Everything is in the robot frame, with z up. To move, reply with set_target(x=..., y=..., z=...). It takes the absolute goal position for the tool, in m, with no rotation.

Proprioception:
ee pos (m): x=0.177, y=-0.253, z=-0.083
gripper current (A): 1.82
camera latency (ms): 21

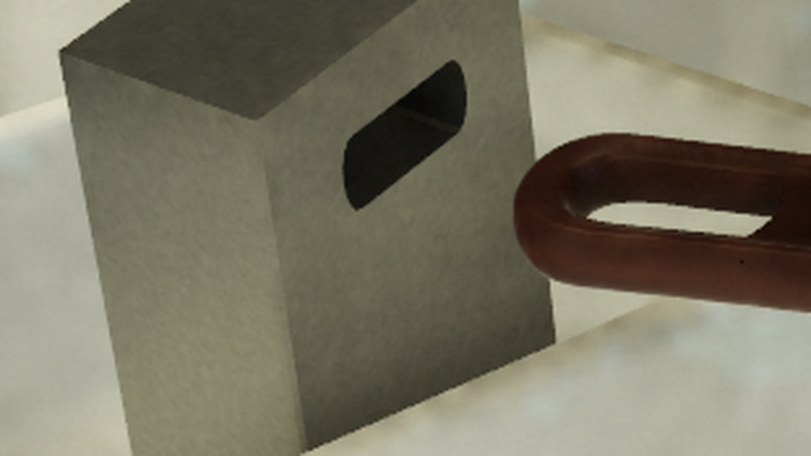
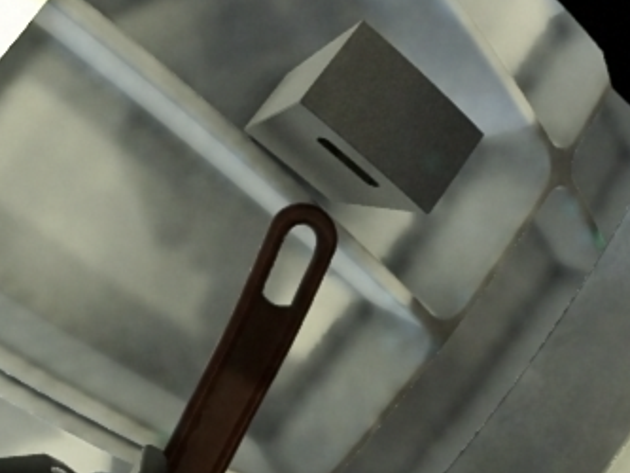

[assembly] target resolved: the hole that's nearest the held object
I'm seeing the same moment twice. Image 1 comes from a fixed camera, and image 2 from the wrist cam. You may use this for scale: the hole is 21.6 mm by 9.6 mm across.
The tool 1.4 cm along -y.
set_target(x=0.177, y=-0.267, z=-0.083)
